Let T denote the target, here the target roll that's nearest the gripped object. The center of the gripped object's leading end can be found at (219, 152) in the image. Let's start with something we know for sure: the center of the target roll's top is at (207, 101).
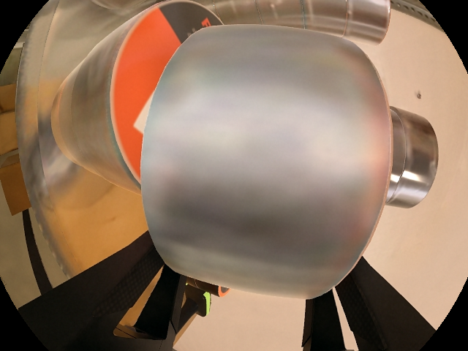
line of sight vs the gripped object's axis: 74°
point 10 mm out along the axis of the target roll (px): (222, 100)
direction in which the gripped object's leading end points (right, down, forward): [-0.97, -0.15, 0.18]
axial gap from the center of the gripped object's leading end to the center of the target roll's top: 13.5 mm
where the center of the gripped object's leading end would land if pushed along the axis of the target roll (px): (199, 150)
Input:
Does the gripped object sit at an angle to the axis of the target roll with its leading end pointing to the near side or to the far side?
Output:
near side
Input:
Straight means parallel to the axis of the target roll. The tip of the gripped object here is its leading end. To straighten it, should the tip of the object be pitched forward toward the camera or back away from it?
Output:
The tip should be pitched back away from the camera.
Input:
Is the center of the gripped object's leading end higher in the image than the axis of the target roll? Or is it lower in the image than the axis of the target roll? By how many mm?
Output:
lower, 29.8 mm
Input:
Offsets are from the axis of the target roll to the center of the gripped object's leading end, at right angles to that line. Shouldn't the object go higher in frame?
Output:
Yes
